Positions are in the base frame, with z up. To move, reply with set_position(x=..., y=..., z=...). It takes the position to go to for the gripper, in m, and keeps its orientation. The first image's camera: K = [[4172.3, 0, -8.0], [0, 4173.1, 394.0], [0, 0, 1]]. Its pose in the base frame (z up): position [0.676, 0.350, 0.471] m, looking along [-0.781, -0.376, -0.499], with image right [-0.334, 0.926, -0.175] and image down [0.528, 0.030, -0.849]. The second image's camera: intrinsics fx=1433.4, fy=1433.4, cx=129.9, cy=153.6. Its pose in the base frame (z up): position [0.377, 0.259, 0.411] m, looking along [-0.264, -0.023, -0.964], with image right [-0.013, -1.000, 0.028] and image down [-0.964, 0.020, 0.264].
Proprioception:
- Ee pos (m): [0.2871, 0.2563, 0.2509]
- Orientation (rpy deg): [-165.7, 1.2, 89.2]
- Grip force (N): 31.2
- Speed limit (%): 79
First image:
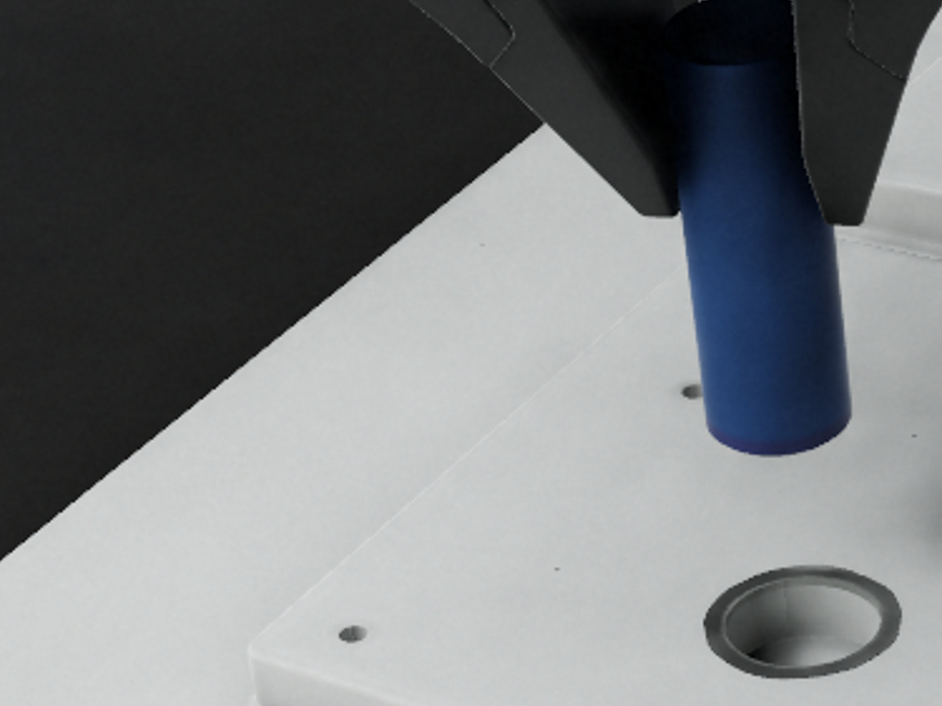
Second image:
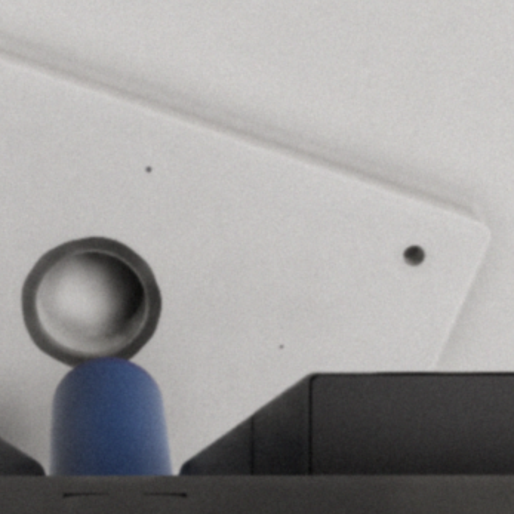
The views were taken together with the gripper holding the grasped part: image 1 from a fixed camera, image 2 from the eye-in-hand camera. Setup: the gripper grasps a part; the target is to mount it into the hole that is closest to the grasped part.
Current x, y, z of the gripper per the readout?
[0.2871, 0.2563, 0.2509]
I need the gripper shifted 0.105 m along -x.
set_position(x=0.1821, y=0.2563, z=0.2509)
